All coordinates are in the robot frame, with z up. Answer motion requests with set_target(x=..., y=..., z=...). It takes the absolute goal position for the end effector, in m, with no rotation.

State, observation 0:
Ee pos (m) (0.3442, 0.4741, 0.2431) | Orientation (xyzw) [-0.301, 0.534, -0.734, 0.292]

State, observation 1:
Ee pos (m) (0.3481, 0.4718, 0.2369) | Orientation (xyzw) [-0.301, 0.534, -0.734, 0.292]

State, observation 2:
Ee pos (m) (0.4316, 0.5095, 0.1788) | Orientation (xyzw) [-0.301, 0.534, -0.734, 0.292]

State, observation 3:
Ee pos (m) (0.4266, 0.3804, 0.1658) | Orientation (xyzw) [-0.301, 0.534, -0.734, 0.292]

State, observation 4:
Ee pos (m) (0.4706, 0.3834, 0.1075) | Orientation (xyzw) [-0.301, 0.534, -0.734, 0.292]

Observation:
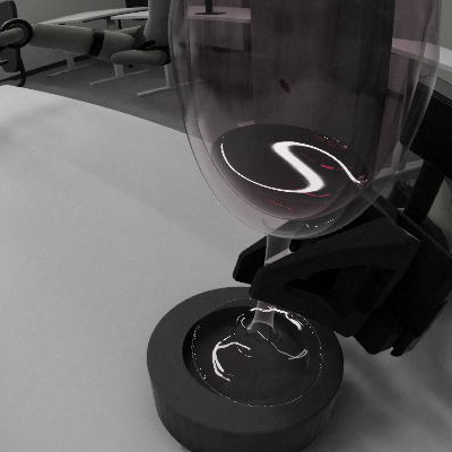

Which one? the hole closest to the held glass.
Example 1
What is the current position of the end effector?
(0.4706, 0.3834, 0.1075)

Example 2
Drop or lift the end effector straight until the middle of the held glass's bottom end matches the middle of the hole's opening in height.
set_target(x=0.4706, y=0.3834, z=0.1001)

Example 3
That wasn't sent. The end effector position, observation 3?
(0.4266, 0.3804, 0.1658)
